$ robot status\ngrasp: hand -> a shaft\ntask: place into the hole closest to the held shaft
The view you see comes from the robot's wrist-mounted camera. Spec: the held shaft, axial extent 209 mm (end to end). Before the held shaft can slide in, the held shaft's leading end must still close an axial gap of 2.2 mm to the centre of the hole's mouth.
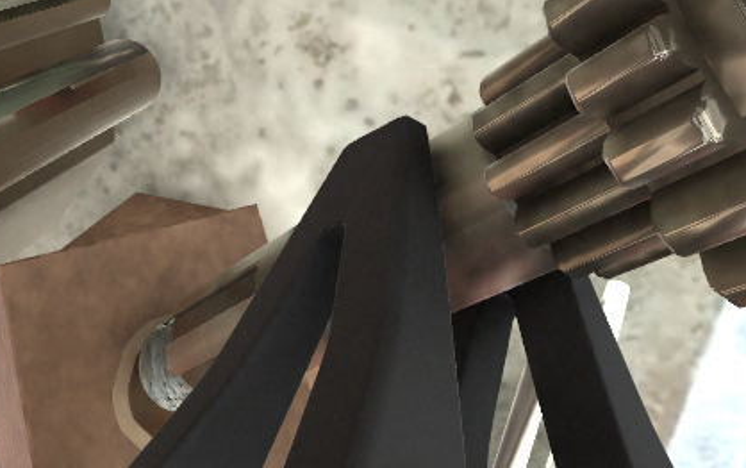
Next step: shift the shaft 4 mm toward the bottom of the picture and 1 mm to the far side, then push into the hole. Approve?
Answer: No. Tilt the shaft's back end 11 degrees to the near side, pivoting on its leading end. Then make that move, and slide it straight in.
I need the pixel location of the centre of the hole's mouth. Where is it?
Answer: (187, 383)
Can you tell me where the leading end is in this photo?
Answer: (178, 365)
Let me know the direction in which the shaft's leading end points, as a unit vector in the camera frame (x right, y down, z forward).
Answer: [-0.63, 0.49, 0.61]
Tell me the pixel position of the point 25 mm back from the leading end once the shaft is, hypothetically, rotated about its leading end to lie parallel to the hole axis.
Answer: (221, 344)
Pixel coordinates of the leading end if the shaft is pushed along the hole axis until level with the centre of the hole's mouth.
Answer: (175, 366)
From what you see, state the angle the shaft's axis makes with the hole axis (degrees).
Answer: 11
